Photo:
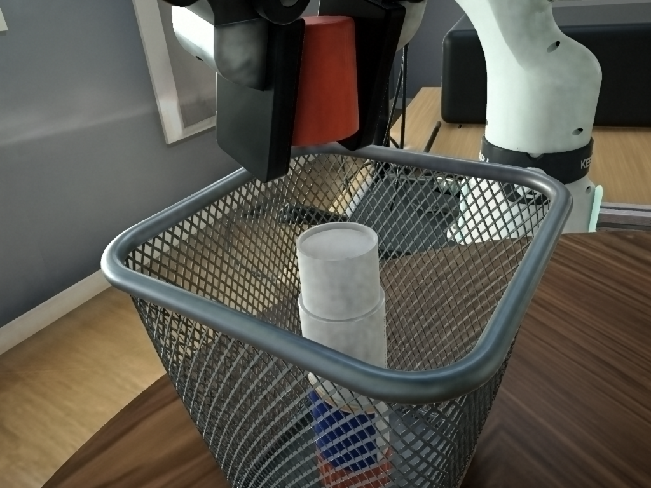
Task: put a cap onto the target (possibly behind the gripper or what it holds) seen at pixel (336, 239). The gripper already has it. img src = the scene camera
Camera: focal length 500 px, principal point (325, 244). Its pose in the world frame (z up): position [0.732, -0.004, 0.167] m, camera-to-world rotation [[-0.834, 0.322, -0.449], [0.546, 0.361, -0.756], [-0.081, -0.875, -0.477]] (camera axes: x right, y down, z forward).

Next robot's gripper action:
Move the cap 5.3 mm right and 3.2 mm towards the camera. Then push it straight on.
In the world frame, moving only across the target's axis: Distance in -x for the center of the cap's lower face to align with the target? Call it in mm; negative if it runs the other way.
+2.9
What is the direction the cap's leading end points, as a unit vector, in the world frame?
[0.02, 0.00, -1.00]
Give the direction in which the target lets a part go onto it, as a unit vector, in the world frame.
[0.00, 0.00, -1.00]
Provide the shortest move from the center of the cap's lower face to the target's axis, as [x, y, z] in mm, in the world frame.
[-2.9, 5.5, 0.0]
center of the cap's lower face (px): (307, 130)
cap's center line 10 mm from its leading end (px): (303, 91)
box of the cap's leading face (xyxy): [255, 117, 358, 146]
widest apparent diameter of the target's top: 81 px
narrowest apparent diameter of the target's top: 39 px
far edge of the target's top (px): (334, 221)
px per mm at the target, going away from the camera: 1.7
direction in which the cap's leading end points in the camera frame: [0.07, 0.88, 0.47]
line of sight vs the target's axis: 62°
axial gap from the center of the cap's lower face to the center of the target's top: 30.7 mm
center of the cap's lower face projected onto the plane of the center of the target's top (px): (317, 236)
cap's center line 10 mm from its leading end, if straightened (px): (303, 91)
